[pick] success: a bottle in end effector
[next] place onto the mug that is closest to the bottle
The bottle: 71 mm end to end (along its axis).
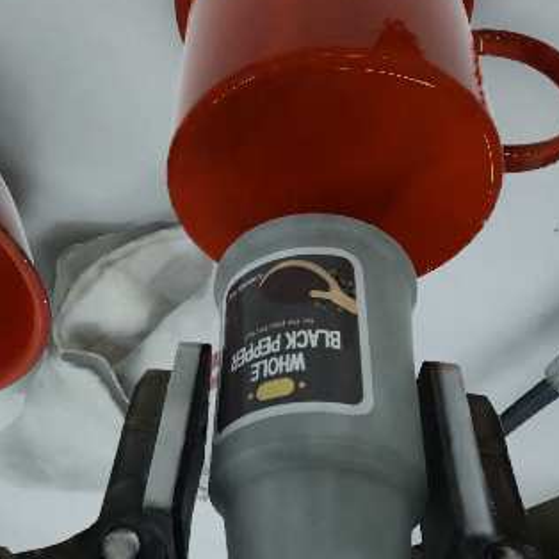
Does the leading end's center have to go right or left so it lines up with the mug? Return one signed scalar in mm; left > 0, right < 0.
-4.3
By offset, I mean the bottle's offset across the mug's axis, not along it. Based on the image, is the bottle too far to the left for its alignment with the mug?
Yes
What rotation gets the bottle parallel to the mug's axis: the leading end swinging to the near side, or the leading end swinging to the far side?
Near side
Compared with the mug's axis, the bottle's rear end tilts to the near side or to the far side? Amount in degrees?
Near side, 3.7°
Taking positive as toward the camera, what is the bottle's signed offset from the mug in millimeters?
-7.8 mm
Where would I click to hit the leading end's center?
(314, 286)
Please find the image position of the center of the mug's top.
(332, 198)
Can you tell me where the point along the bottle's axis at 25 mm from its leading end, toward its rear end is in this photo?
(316, 378)
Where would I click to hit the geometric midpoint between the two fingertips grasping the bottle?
(313, 372)
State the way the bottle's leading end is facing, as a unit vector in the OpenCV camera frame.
[0.02, -0.69, 0.72]
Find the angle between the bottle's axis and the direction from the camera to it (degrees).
47.7°
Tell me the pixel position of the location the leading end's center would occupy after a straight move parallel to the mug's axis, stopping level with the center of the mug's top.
(314, 221)
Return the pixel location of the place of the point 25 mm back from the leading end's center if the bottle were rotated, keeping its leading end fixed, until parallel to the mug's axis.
(315, 383)
